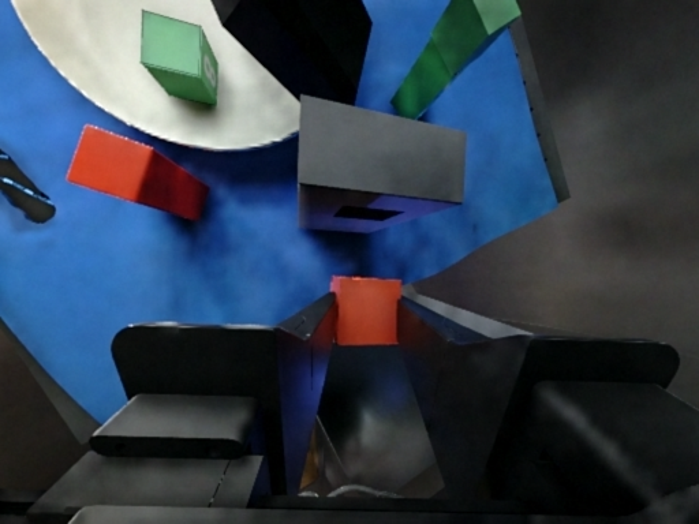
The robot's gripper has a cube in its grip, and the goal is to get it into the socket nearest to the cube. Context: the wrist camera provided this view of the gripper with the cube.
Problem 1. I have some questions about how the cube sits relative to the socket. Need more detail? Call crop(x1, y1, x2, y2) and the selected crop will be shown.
crop(280, 160, 500, 380)
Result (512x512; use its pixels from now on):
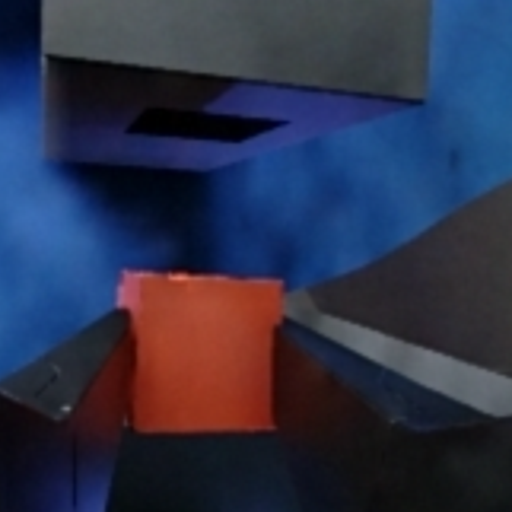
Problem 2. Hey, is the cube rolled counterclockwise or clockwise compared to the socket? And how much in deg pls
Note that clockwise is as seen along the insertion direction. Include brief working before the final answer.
Across its leading end, its midline runs from [130, 272] to [256, 279]
Matched to the socket, that would run from [130, 272] to [255, 279]
So it's rolled about 1° counterclockwise
Answer: counterclockwise, 1 deg
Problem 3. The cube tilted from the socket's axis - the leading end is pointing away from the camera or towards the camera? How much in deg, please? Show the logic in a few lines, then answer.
Leading end at [195, 275]
30 mm back along its center line: [188, 409]
If it were straight, that would be at [189, 405]
The difference has a component of 4.4 px towards the camera
At about 1.69 px/mm, that's 4.4 / 1.69 = 2.6 mm
Its rear end leans asin(2.6 / 30) = 5° that way, so its leading end points away from the camera
Answer: away, 5 deg
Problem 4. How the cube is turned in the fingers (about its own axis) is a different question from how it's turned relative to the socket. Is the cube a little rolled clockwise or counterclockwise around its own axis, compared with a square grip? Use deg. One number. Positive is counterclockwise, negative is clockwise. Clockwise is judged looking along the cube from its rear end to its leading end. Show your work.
Across its leading end, its midline runs from [130, 272] to [256, 279]
Square in the fingers, that would run from [129, 272] to [260, 279]
So it's rolled about 12° clockwise
Answer: -12
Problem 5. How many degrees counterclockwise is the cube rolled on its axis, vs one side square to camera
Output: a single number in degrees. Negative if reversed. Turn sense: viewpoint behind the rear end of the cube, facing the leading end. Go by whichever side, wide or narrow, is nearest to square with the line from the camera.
-17
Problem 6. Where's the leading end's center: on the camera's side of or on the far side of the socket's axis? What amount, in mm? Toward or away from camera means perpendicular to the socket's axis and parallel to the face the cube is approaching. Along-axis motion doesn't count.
Hard to tell from this view: somewhere between 7.0 mm to the camera's side and 8.0 mm to the far side. I'd look again from closer, or from another side.
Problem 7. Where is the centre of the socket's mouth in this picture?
[200, 127]
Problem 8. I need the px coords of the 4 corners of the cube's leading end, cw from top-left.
[121, 271], [234, 277], [284, 281], [141, 274]
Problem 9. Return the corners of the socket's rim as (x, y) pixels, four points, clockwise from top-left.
[147, 106], [293, 121], [238, 143], [123, 133]
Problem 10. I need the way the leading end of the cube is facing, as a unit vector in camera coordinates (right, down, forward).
[0.06, -1.00, 0.06]
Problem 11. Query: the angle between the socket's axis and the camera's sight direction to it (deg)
78 deg
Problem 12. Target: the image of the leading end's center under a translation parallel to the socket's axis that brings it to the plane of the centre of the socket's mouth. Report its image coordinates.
[201, 127]
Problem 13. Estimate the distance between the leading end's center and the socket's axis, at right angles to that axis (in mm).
0.2 mm
